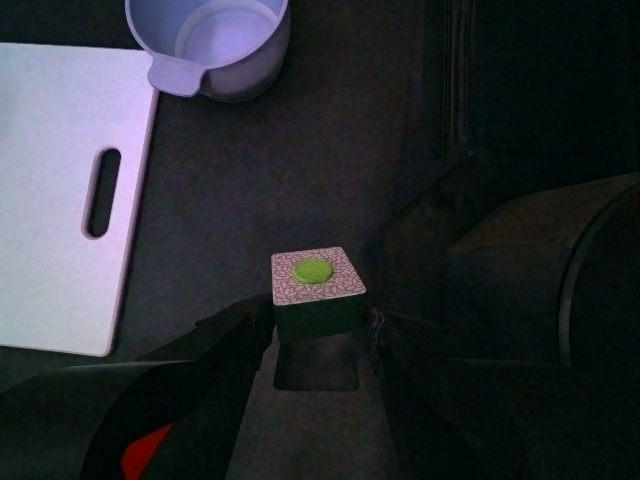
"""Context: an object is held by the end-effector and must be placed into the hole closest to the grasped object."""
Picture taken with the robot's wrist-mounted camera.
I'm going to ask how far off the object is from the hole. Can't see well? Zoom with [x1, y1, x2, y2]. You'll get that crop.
[220, 250, 410, 440]
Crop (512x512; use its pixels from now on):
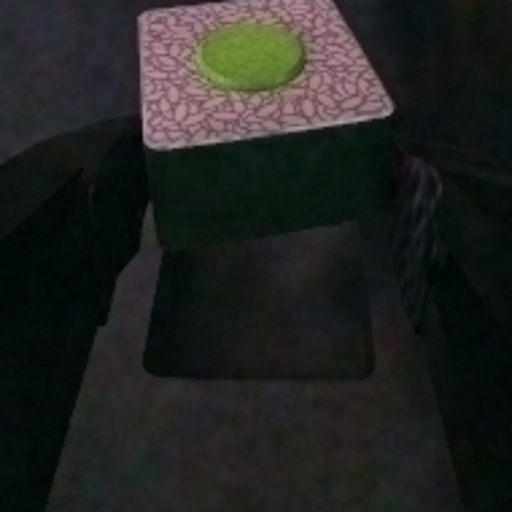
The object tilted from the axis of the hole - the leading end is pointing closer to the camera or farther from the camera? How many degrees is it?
Closer, 1°
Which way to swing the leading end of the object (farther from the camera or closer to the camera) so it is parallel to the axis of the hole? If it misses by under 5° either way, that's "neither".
neither
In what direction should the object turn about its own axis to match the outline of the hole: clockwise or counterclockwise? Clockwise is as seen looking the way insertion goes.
Clockwise
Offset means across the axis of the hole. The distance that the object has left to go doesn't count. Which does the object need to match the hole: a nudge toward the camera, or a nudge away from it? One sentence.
It needs a nudge toward the camera.
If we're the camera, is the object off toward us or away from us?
away from us
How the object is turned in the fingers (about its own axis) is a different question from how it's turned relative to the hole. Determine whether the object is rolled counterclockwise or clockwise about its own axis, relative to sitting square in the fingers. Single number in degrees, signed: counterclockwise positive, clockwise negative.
12
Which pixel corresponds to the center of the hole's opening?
(261, 267)
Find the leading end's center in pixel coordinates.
(255, 150)
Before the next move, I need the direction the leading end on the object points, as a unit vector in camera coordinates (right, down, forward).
[0.01, 0.89, 0.47]
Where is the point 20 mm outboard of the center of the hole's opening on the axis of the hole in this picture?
(259, 198)
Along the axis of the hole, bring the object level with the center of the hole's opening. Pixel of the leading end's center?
(259, 253)
